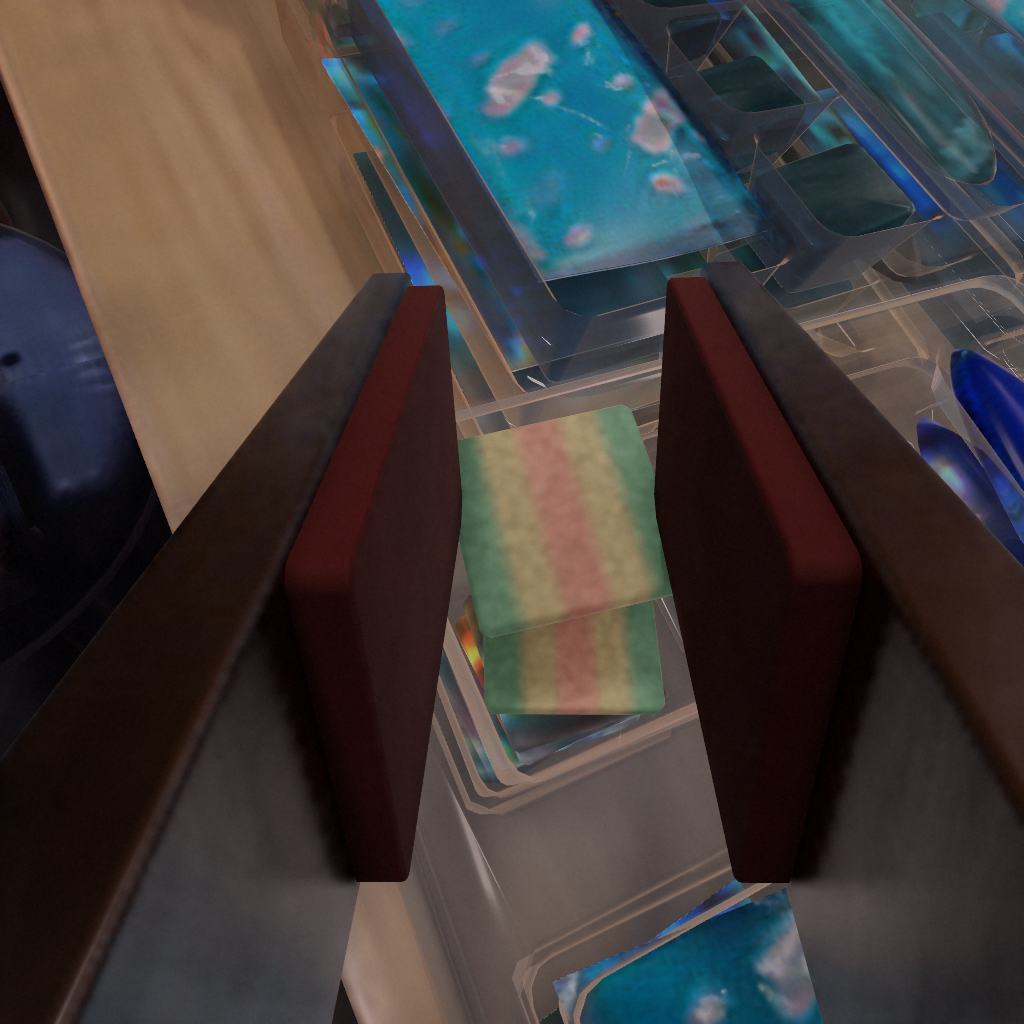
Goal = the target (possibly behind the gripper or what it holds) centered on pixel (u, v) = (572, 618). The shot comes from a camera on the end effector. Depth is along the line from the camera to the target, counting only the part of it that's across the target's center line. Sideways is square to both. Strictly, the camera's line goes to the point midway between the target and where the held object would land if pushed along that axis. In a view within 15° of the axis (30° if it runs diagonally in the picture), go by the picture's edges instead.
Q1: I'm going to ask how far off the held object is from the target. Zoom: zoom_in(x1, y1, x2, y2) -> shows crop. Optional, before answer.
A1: zoom_in(360, 310, 830, 780)
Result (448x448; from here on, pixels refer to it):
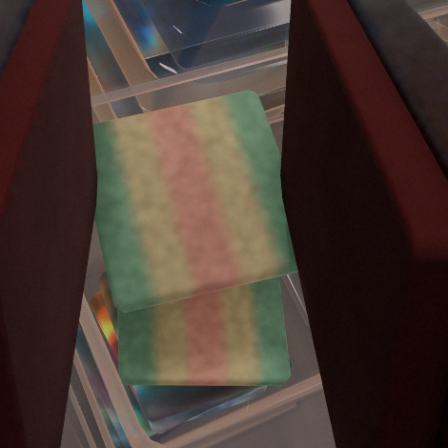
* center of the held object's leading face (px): [190, 201]
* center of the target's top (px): [202, 293]
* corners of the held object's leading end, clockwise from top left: [77, 139], [254, 100], [316, 269], [117, 316]
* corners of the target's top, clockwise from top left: [116, 211], [274, 217], [294, 382], [120, 381]
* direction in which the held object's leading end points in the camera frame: [0.04, 0.48, 0.88]

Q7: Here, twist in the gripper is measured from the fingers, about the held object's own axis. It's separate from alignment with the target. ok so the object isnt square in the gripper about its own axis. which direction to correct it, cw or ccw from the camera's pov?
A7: cw

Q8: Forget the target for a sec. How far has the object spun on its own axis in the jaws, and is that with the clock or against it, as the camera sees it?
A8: 13 degrees against the clock

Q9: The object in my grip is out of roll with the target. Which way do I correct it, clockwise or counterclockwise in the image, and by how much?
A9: Clockwise, by 11°.

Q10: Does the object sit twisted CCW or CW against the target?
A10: It sits twisted 11° CCW.

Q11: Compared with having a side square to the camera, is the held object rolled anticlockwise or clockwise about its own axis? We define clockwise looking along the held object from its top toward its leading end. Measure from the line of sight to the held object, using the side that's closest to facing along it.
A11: anticlockwise

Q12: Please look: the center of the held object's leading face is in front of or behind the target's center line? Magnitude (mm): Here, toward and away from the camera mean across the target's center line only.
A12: 1 mm behind

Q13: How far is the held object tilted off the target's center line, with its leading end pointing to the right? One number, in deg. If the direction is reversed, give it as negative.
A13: 11
